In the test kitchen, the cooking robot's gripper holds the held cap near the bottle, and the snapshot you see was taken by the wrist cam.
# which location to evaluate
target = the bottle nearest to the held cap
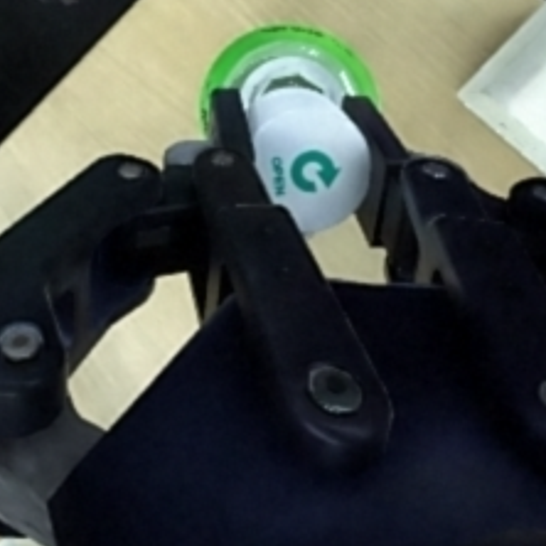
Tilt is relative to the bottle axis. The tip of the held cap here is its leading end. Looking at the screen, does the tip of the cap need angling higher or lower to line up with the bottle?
Lower

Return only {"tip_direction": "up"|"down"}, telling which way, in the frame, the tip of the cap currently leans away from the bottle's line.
{"tip_direction": "up"}

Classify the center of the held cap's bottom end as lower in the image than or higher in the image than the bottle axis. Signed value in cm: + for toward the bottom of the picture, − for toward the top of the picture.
0.9

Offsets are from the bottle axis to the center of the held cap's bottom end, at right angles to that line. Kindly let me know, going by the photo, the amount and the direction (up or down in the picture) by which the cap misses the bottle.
Down, 9 mm

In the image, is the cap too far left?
Yes

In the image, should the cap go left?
No

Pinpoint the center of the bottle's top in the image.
(294, 108)

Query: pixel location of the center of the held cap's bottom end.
(290, 143)

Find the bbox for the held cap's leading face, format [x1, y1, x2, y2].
[232, 87, 349, 198]

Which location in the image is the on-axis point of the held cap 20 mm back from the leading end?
(307, 170)

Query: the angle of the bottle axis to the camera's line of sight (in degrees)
2.6 degrees

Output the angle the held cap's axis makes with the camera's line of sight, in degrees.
20.3 degrees

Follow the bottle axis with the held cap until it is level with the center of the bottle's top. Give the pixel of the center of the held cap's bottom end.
(289, 142)
